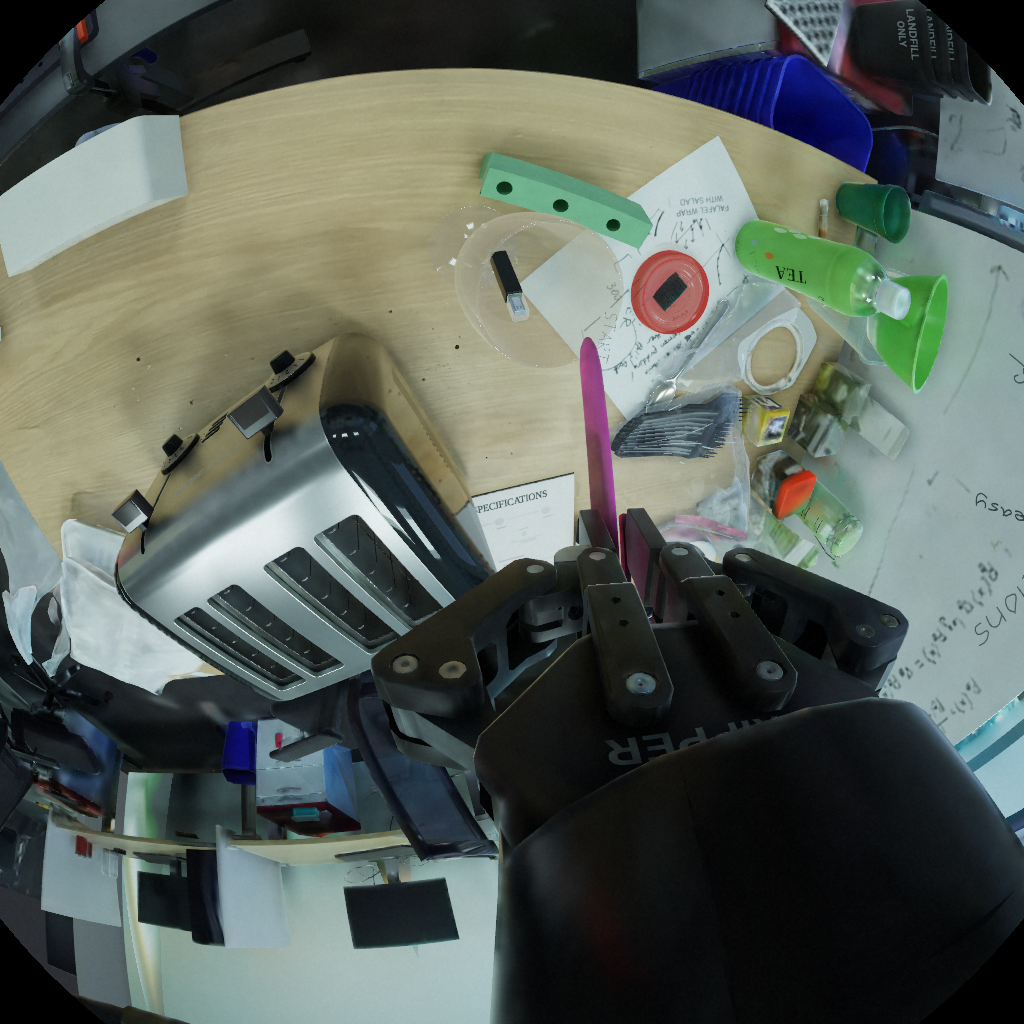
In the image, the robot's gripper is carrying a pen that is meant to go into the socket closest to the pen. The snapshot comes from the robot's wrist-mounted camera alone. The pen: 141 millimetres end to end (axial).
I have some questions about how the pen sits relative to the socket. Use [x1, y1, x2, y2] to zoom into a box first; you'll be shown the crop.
[410, 140, 700, 430]
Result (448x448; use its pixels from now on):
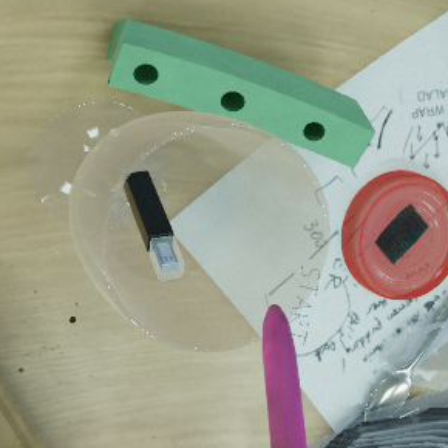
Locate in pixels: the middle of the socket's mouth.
(232, 101)
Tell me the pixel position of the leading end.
(274, 305)
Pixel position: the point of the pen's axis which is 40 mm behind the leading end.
(286, 417)
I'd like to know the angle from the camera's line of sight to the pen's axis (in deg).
52°
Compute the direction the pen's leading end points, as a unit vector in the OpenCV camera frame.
[-0.01, -0.96, 0.29]
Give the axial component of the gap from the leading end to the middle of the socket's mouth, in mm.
166.5 mm
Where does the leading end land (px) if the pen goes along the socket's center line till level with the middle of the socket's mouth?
(232, 105)
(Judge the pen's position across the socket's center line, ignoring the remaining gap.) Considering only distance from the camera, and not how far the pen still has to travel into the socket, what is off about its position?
It is too far from the camera
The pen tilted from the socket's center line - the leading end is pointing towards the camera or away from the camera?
Towards
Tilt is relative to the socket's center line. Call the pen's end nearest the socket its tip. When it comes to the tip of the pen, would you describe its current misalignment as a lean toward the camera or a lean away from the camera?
Toward
